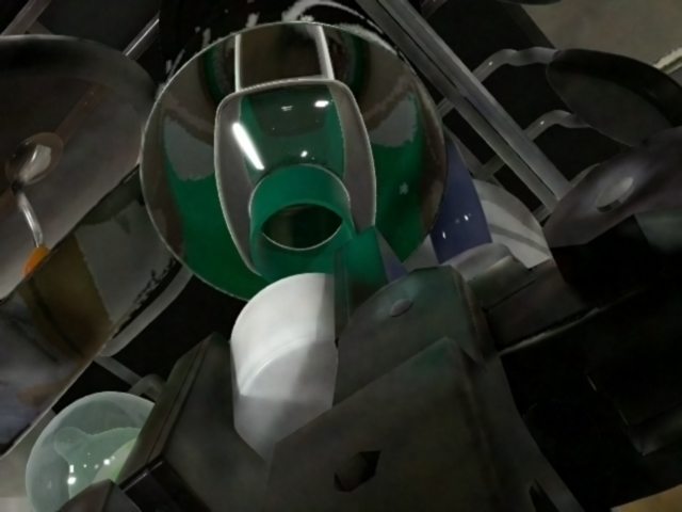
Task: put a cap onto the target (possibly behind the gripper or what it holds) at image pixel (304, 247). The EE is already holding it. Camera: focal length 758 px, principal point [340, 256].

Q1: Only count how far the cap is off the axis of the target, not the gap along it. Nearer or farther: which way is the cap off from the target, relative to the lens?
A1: Nearer
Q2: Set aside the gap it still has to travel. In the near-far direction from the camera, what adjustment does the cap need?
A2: Move it farther from the camera.
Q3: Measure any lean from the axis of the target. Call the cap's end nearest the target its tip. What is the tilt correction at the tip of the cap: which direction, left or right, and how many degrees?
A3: Right, 4°
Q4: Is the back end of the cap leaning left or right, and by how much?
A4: Right, 4°
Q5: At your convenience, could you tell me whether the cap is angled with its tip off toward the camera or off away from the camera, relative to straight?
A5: Away
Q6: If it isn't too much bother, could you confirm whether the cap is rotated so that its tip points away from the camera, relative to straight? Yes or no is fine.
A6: Yes
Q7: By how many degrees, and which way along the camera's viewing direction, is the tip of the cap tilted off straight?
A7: 6° away from the camera
